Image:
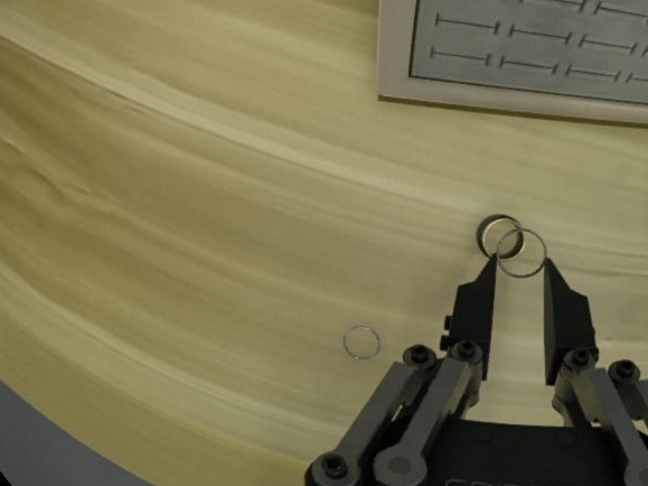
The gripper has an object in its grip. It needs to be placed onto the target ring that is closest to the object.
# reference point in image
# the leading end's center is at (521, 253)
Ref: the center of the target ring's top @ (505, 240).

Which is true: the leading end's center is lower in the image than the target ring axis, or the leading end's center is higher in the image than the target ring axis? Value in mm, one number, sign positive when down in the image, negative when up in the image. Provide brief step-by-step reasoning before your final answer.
Leading end at (521, 253), target ring at (505, 240)
Gap along the axis ≈ 32.0 mm
Pushed straight on, it lands at (504, 241)
Its miss has a component of 0.6 px down in the image
Scale that way ≈ 2.02 px/mm
Offset = 0.6 / 2.02 = 0.3 mm
So: 0.3
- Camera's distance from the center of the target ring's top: 22.5 cm
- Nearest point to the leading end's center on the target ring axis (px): (522, 252)
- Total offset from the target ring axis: 0.4 mm
